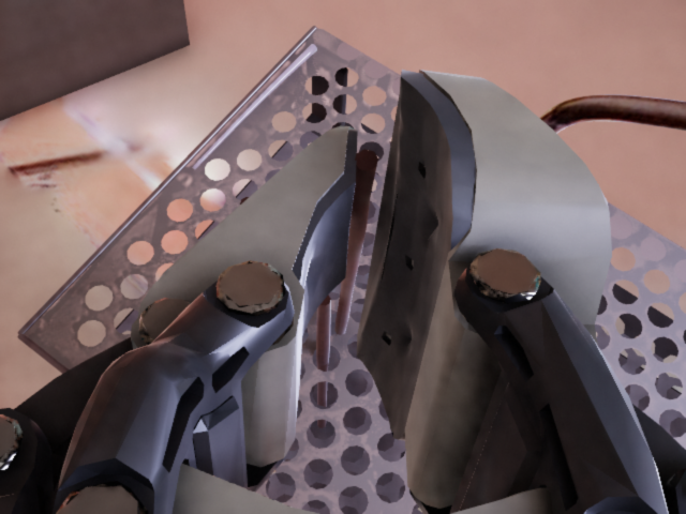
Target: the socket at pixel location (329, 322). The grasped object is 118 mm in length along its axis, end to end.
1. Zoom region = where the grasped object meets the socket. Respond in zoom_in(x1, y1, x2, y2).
zoom_in(290, 250, 420, 380)
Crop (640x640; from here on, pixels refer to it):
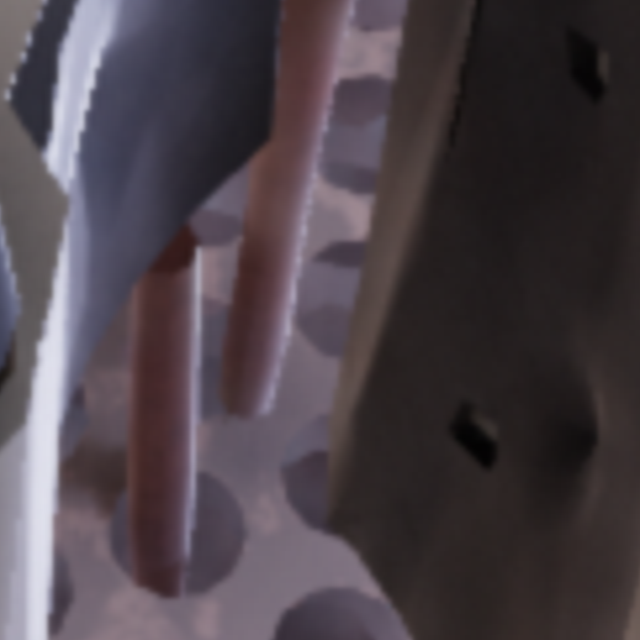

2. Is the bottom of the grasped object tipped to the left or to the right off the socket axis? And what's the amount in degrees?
1° left

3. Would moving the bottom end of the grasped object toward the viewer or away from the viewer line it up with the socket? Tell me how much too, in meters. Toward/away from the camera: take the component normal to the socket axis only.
0.0032 m away

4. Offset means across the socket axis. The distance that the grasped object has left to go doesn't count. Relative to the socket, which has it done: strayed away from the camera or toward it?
toward

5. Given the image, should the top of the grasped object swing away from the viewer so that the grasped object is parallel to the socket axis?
yes

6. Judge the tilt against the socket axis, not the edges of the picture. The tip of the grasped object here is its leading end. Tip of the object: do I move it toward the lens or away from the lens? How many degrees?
Toward the lens, 7°
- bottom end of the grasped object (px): (246,392)
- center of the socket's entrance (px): (191,357)
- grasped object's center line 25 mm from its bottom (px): (262,290)
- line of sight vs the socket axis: 20°
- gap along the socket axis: 0.0032 m
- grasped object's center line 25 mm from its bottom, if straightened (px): (259,236)
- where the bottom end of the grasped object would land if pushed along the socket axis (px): (245,410)
